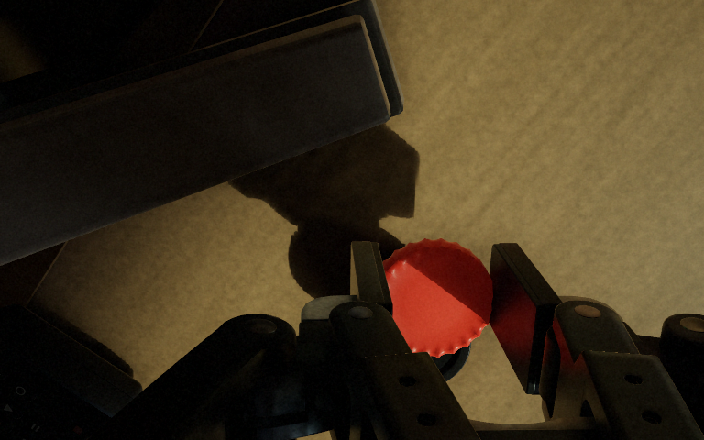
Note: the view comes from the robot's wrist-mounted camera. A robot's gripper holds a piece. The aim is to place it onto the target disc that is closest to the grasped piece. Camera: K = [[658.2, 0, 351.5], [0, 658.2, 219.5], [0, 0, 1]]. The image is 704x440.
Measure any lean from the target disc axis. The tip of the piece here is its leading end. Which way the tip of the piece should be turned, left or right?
It should be turned to the right.

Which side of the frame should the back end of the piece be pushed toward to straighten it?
Left

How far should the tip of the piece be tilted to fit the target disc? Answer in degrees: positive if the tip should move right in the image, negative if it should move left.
+7.8°

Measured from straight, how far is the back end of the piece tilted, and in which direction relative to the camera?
1.9°, toward the camera

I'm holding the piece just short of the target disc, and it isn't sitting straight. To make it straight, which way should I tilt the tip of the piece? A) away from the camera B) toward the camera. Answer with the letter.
B

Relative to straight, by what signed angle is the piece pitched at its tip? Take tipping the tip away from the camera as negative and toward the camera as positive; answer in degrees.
-1.9°

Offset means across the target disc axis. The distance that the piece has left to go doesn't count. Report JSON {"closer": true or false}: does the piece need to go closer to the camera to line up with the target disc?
{"closer": false}

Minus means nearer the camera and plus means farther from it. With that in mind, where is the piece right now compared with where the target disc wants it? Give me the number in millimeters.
-17.9 mm

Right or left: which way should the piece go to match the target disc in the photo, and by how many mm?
Left, 4.7 mm
